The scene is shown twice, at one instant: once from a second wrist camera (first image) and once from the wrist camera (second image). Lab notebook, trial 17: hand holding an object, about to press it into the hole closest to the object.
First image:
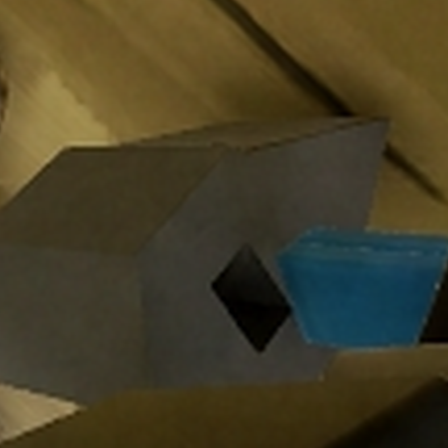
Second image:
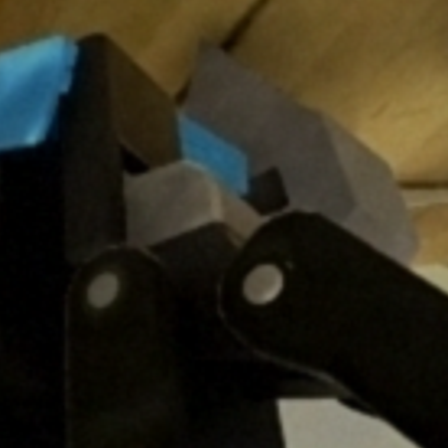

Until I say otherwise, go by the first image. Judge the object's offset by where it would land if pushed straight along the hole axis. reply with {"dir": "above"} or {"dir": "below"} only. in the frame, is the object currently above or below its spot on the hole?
{"dir": "above"}
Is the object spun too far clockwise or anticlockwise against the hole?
clockwise
